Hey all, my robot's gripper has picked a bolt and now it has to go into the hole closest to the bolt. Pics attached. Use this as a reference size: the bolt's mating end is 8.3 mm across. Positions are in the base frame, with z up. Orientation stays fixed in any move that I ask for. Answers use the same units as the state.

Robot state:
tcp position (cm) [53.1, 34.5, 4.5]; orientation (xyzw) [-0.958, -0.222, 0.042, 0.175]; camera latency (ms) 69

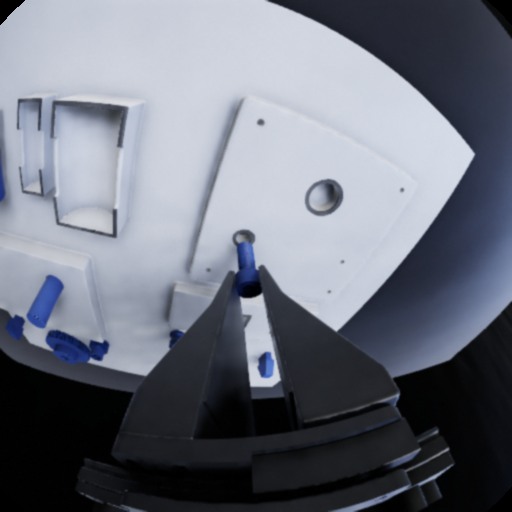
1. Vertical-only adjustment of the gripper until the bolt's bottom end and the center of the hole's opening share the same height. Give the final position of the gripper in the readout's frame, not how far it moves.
[53.1, 34.5, 3.7]
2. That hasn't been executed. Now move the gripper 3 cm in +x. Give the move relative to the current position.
[3.0, 0.0, 0.0]
